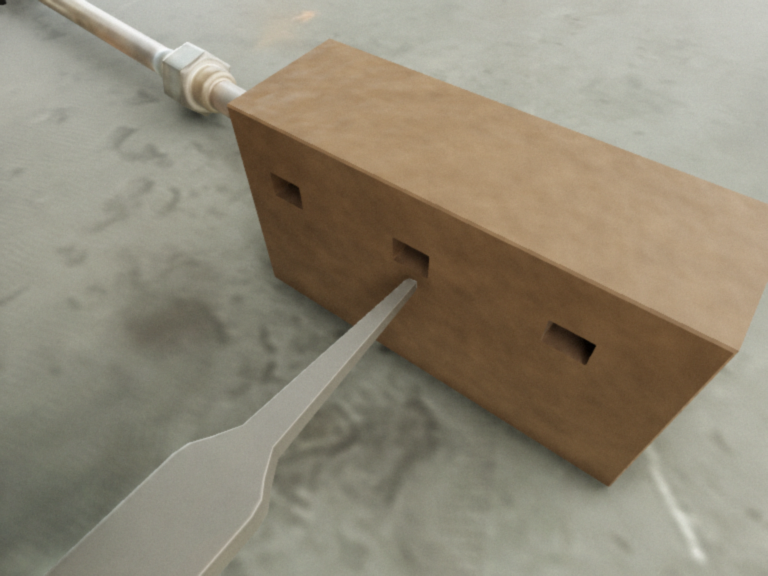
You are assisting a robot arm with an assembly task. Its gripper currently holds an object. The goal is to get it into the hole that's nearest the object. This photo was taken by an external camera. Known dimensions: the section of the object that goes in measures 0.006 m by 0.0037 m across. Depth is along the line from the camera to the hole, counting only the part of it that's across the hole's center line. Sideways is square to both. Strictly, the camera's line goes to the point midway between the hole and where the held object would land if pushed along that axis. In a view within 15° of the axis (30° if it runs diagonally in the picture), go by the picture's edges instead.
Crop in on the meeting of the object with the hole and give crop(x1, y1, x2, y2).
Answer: crop(280, 190, 470, 380)
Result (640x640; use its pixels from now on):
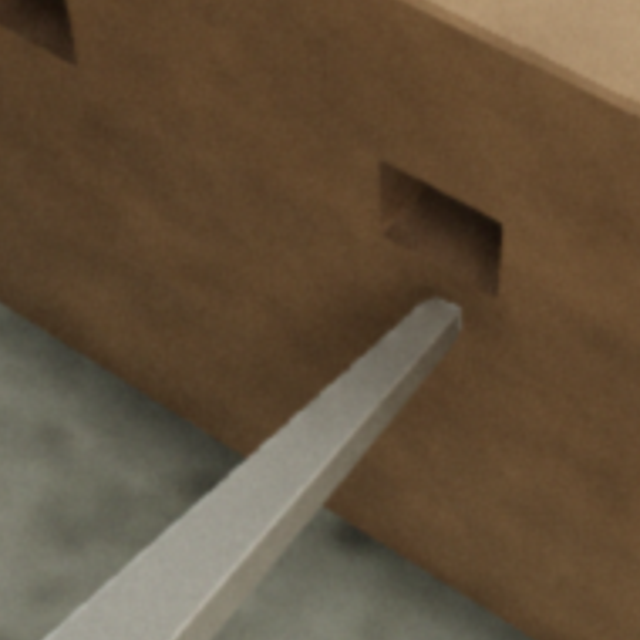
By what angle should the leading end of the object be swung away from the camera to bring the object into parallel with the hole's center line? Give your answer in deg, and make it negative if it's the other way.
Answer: -5
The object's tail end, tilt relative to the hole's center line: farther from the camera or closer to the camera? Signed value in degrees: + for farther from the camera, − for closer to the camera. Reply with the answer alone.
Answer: -5
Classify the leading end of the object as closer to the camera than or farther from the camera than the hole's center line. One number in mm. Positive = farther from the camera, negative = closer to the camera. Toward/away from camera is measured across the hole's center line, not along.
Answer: 3
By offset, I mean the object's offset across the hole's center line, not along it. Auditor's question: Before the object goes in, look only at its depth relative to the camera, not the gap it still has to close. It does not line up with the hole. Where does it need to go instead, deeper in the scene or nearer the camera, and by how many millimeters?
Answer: Nearer the camera, 3 mm
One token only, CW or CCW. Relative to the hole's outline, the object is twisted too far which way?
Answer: CCW
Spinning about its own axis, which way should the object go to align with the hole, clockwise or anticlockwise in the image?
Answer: It should go clockwise.
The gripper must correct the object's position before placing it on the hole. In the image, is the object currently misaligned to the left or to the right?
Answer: To the right
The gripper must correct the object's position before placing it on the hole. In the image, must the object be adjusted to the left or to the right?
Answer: To the left
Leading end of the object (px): (448, 312)
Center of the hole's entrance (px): (438, 229)
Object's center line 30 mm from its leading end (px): (171, 602)
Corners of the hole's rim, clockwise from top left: (378, 158), (503, 224), (497, 299), (379, 233)
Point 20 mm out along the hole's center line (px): (257, 421)
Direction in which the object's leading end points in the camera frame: [0.59, -0.59, 0.56]
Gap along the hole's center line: 3 mm
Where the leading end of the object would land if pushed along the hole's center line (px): (469, 289)
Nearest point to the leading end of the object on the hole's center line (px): (416, 252)
